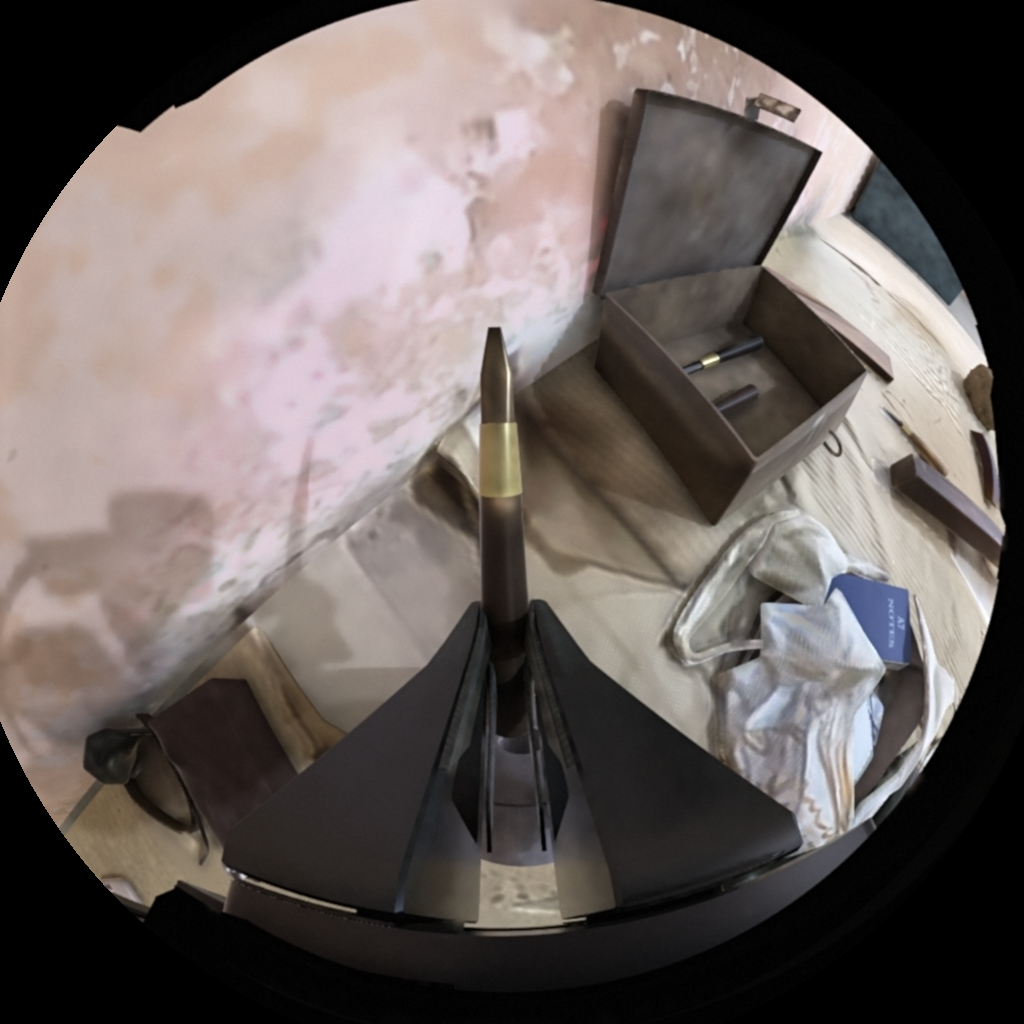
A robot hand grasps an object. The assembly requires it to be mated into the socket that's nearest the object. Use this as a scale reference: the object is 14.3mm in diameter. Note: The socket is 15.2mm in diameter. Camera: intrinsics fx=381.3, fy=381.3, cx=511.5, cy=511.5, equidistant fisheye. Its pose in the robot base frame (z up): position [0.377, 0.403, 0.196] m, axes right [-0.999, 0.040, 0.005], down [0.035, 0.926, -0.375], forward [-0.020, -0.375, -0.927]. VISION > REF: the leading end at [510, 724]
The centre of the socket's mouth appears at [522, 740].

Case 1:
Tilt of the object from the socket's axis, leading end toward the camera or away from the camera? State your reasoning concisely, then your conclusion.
If it were straight, the object would be seen about 55° from end-on
It's seen about 43° from end-on
Its rear end leans 55 - 43 = 12° toward the camera, so its leading end points away from the camera
Answer: away
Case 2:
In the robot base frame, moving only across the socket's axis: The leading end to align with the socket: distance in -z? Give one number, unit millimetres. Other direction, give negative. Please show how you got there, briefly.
Move right ≈ 3.4 mm, along [-1.00, 0.00, 0.01]
Move away from the camera ≈ 2.3 mm, along [-0.01, -0.42, -0.91]
z: 3.4 × 0.01 + 2.3 × -0.91 = -2.1 mm
Answer: 2.1
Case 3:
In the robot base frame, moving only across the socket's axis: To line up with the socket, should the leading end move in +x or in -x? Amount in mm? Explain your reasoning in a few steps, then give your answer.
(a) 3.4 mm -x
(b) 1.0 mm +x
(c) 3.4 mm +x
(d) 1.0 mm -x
Move right ≈ 3.4 mm, along [-1.00, 0.00, 0.01]
Move away from the camera ≈ 2.3 mm, along [-0.01, -0.42, -0.91]
x: 3.4 × -1.0 + 2.3 × -0.01 = -3.4 mm
Answer: a
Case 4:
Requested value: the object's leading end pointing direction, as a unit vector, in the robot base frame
[0.00, 0.80, -0.60]
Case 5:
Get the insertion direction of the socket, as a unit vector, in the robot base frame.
[0.00, 0.91, -0.42]
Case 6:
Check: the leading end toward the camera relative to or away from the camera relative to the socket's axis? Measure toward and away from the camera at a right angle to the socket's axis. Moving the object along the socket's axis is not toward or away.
toward
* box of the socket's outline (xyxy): [498, 726, 546, 754]
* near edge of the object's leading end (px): [511, 740]
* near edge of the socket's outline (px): [523, 754]
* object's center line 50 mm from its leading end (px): [503, 578]
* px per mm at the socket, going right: 3.2
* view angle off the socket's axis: 53°
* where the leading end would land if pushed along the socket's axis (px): [511, 744]
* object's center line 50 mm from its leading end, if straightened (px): [504, 564]
